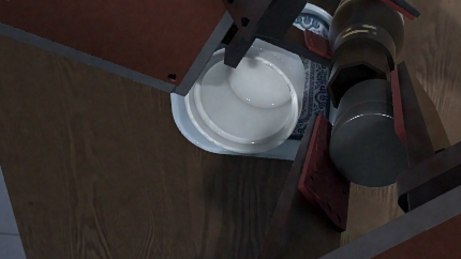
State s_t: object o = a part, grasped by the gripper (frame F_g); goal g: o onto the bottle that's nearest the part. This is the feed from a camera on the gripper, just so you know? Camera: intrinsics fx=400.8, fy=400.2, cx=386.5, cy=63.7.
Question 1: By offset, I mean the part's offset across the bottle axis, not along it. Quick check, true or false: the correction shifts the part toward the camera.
True
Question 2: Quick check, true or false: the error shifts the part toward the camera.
False
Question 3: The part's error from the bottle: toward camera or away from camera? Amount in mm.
Away from camera, 7.5 mm.
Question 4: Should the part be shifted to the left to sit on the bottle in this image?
Yes
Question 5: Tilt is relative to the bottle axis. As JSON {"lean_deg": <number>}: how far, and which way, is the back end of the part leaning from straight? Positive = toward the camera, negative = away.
{"lean_deg": 2}
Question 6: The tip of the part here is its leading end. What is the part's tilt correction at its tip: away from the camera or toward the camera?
The tip needs 2° toward the camera.
